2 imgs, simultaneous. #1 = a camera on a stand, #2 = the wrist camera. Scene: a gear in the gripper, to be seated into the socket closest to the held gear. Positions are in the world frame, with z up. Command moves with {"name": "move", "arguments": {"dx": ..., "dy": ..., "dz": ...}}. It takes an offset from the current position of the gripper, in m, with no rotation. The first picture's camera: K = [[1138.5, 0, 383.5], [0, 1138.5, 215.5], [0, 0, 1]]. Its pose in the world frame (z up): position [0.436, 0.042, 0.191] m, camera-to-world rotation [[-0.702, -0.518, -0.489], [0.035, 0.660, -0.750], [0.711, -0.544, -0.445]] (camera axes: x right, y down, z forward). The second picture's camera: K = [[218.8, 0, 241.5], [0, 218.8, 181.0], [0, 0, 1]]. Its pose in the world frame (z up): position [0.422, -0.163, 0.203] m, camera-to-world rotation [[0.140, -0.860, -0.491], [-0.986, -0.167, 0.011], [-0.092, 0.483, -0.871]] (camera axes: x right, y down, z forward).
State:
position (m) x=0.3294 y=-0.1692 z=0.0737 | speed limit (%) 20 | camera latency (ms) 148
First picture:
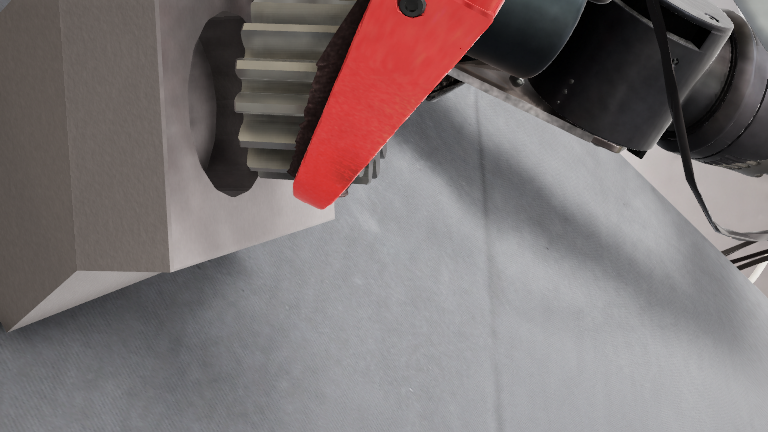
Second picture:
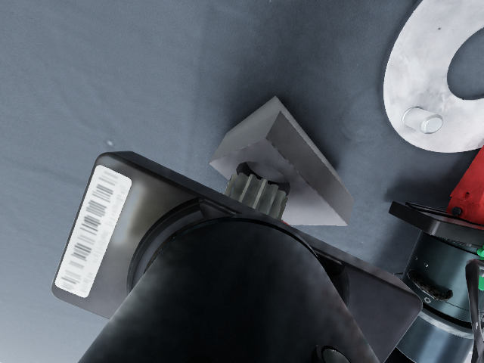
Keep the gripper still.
{"name": "move", "arguments": {"dx": 0.0000, "dy": 0.0000, "dz": 0.0000}}
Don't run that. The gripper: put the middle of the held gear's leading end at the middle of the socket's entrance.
{"name": "move", "arguments": {"dx": 0.0007, "dy": -0.0024, "dz": -0.0106}}
